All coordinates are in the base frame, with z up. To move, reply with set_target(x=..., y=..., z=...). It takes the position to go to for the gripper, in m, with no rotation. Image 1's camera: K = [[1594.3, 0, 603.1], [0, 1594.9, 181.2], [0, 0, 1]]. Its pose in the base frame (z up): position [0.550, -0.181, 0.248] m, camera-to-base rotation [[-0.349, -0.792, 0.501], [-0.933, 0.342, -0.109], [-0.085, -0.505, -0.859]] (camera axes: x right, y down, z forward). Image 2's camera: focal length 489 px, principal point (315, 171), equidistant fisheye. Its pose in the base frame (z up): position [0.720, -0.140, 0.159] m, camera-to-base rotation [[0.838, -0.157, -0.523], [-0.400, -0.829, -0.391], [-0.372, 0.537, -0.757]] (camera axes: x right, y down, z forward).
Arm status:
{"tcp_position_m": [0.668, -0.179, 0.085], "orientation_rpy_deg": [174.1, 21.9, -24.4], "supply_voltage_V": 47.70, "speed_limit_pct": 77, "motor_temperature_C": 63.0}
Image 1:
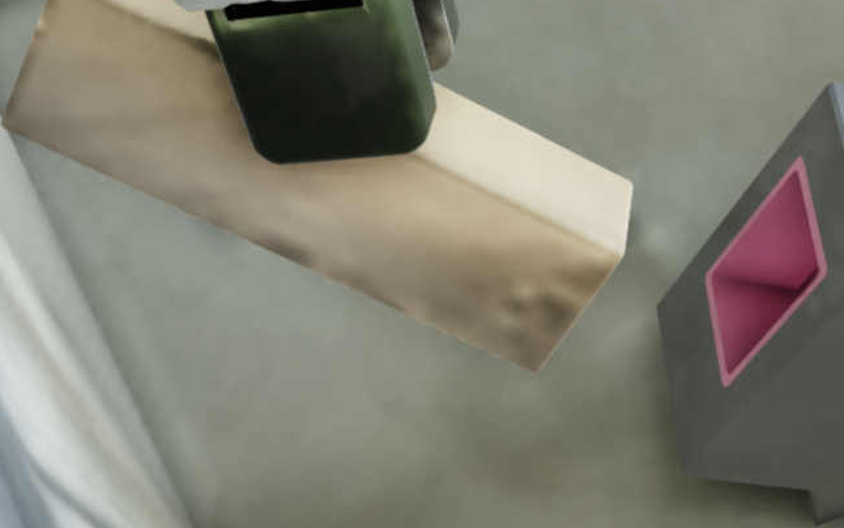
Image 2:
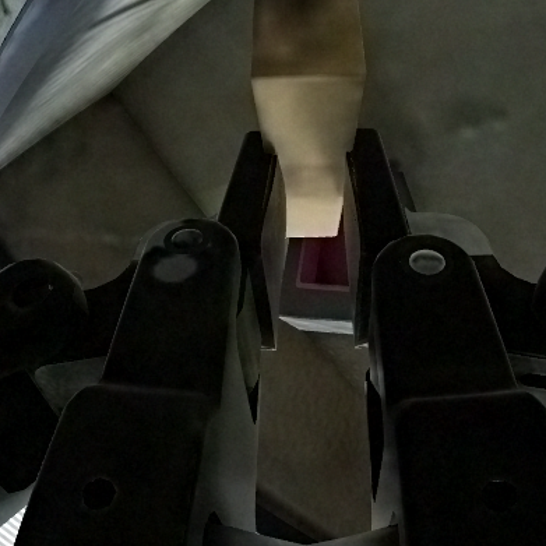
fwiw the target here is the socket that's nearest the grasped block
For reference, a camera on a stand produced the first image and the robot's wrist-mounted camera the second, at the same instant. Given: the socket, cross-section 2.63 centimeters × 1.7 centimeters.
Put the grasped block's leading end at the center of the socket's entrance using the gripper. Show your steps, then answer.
Now at [0.668, -0.179, 0.085]
Move by [-0.005, -0.023, -0.006]
x: 0.668 - 0.005 = 0.663
y: -0.179 - 0.023 = -0.202
z: 0.085 - 0.006 = 0.079
Answer: set_target(x=0.663, y=-0.202, z=0.079)
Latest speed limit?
77%
